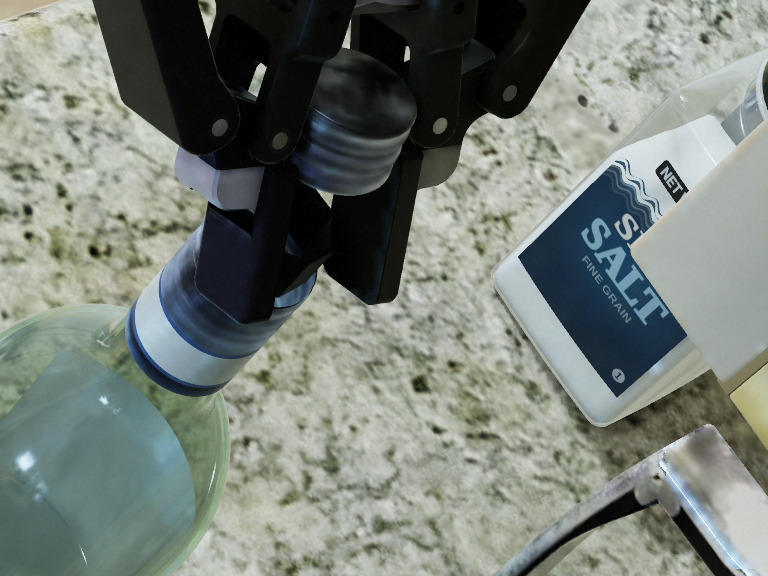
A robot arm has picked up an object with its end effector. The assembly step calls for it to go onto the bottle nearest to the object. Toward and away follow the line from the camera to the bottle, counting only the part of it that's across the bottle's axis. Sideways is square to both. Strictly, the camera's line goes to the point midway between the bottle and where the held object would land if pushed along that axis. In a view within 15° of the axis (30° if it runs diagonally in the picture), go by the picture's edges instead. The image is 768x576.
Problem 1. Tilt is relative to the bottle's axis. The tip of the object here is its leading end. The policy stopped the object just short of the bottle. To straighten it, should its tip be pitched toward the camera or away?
Its tip should be pitched away from the camera.

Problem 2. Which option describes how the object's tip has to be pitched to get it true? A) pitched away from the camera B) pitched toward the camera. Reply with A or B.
A

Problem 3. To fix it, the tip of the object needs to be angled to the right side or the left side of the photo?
It needs to be angled to the left side.

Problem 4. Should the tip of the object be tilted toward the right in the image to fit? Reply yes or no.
no

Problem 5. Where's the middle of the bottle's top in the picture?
(292, 217)

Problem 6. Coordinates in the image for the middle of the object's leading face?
(326, 151)

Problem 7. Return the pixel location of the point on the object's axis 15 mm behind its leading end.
(349, 99)

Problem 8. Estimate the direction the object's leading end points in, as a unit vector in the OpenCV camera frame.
[-0.35, 0.71, 0.61]

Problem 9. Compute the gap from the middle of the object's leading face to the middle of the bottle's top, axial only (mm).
24.5 mm

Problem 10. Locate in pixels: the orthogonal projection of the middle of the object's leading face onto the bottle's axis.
(343, 160)

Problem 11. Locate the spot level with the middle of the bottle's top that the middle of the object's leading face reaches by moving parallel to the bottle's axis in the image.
(274, 208)

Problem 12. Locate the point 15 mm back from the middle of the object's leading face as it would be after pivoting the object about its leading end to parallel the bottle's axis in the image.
(358, 114)
